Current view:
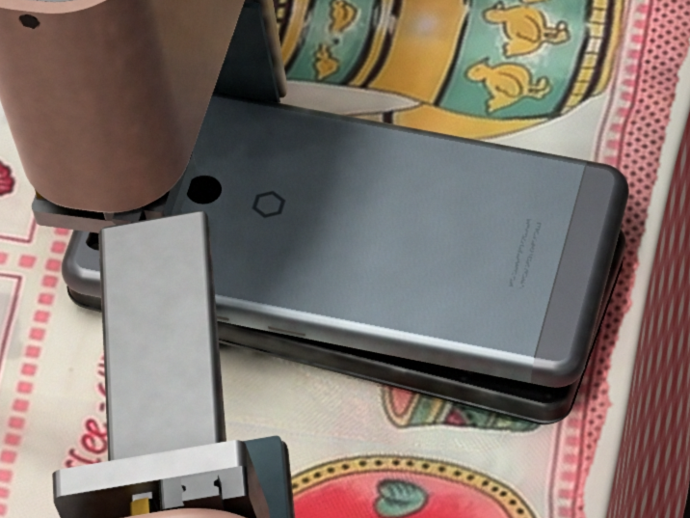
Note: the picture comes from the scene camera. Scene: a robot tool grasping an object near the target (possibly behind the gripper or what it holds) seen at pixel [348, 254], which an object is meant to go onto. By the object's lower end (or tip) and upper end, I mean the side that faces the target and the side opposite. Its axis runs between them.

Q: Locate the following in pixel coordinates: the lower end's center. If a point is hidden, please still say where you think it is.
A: (346, 232)
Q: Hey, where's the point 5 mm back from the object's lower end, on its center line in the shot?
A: (345, 222)
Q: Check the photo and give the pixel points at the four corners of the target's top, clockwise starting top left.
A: (147, 105), (631, 222), (563, 413), (61, 285)
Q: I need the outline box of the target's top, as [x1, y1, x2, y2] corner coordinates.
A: [61, 105, 631, 413]
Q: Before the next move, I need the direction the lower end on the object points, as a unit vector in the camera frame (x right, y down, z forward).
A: [0.05, 0.60, 0.80]
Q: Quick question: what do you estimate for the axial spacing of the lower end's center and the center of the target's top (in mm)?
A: 8.7
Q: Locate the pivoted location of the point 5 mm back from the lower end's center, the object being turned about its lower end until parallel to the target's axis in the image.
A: (346, 221)
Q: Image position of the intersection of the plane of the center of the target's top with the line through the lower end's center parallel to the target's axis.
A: (346, 252)
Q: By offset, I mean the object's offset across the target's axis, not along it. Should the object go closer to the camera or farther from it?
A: Closer
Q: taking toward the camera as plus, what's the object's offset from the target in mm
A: -0.7 mm
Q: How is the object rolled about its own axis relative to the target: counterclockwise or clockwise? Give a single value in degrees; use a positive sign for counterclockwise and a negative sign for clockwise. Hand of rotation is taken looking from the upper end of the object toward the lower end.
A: 3
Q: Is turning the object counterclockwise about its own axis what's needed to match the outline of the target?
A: No
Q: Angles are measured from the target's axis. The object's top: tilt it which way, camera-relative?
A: Away from the camera.
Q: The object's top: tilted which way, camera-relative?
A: Toward the camera.
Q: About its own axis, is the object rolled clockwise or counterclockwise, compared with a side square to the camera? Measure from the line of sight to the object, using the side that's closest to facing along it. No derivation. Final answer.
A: Clockwise
